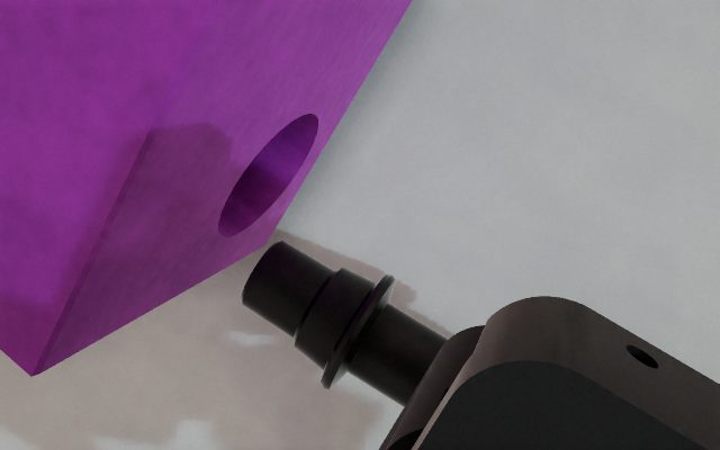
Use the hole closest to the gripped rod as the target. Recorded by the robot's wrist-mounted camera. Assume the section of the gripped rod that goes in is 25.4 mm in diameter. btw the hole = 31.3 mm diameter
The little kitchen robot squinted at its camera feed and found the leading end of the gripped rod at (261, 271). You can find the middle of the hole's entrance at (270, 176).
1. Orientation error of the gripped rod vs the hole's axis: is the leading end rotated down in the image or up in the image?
down
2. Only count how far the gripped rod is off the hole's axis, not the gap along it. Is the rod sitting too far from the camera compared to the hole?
No
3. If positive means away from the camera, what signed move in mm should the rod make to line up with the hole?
+3.2 mm
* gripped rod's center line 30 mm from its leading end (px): (391, 351)
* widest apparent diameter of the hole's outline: 153 px
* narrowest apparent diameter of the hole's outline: 43 px
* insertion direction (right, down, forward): [-0.78, -0.60, 0.16]
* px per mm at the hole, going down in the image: 4.9
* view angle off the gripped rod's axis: 78°
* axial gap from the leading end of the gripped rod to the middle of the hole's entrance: 11.6 mm
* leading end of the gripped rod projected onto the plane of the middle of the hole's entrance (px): (216, 235)
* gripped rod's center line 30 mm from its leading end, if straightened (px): (380, 367)
